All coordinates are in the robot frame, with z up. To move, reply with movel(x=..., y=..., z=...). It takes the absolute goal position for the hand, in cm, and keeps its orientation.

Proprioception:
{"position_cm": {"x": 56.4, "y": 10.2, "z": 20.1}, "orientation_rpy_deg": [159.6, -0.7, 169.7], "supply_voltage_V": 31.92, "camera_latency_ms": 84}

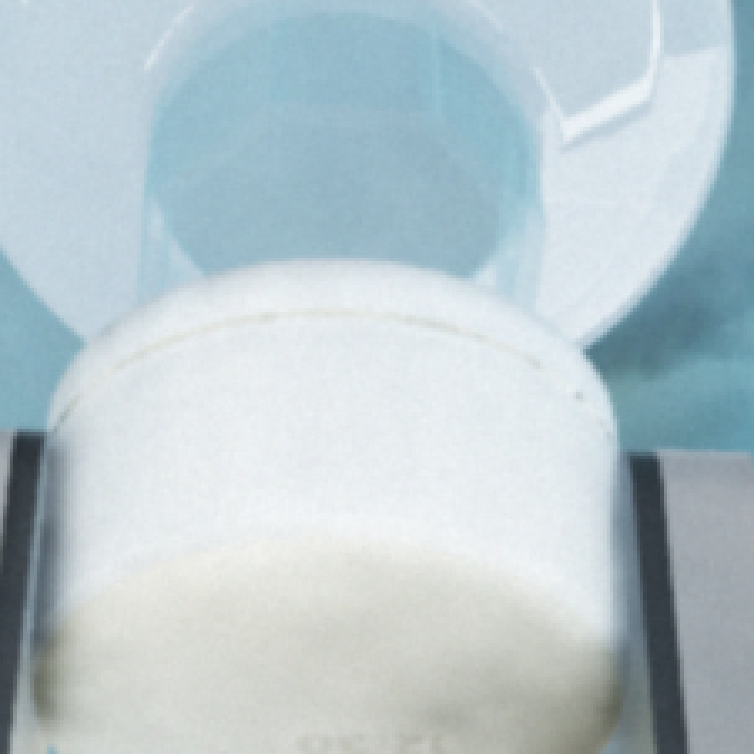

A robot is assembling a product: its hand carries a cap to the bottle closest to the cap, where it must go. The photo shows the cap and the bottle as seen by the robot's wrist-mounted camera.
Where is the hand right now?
{"x": 56.4, "y": 10.2, "z": 20.1}
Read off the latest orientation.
[159.6, -0.7, 169.7]
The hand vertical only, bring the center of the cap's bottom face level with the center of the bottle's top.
movel(x=56.4, y=10.2, z=18.2)
